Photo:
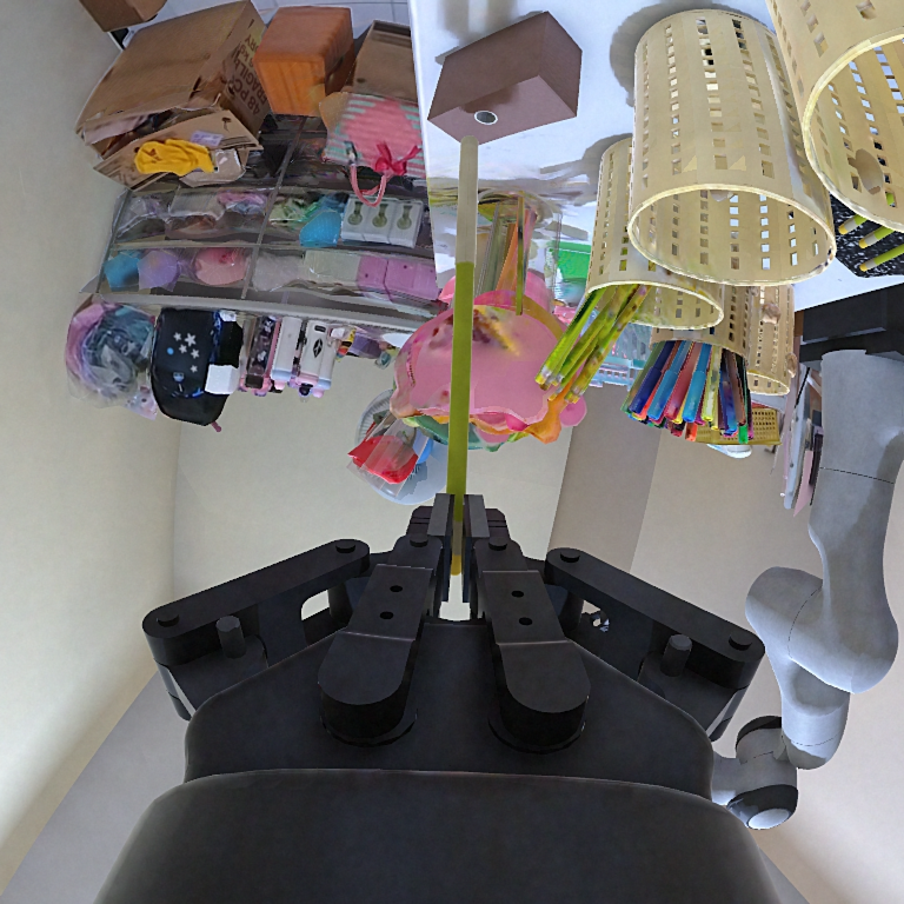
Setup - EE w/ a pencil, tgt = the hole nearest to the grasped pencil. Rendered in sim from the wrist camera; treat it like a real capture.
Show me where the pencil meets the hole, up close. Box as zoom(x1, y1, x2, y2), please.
zoom(400, 80, 530, 210)
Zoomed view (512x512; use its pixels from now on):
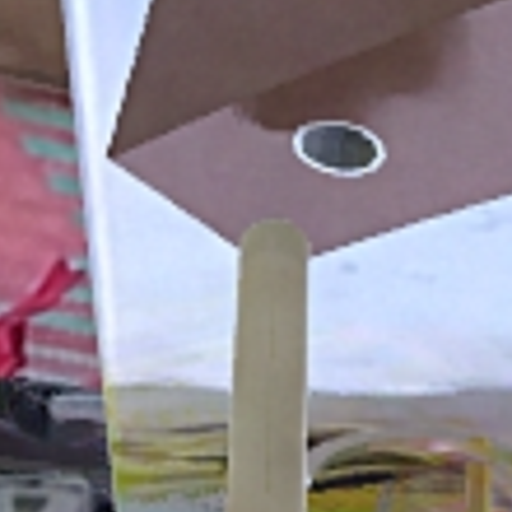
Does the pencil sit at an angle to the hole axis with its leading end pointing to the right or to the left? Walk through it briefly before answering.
Leading end at [275, 233]
30 mm back along its center line: [267, 448]
If it were straight, that would be at [226, 456]
The difference has a component of 38.6 px to the right
At about 9.92 px/mm, that's 38.6 / 9.92 = 3.9 mm
Its back end leans asin(3.9 / 30) = 7° that way, so its leading end points to the left
Final answer: left
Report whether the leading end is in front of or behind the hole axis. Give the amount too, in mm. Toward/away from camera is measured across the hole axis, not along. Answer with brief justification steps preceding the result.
Leading end at [275, 233], hole at [338, 148]
Gap along the axis ≈ 18.8 mm
Pushed straight in, it lands at [302, 111]
Its miss has a component of 28.7 px toward the viewer
Scale that way ≈ 5.11 px/mm
Offset = 28.7 / 5.11 = 5.6 mm
Final answer: in front, 5.6 mm
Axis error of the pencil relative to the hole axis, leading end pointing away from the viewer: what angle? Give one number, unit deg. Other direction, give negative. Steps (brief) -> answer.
Leading end at [275, 233]
30 mm back along its center line: [267, 448]
If it were straight, that would be at [226, 456]
The difference has a component of 12.3 px toward the viewer
At about 4.48 px/mm, that's 12.3 / 4.48 = 2.7 mm
Its back end leans asin(2.7 / 30) = 5° that way, so its leading end points away from the viewer
Final answer: +5
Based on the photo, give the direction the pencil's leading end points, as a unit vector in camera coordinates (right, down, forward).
[0.04, -1.00, 0.00]
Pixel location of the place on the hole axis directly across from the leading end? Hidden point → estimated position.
[313, 268]
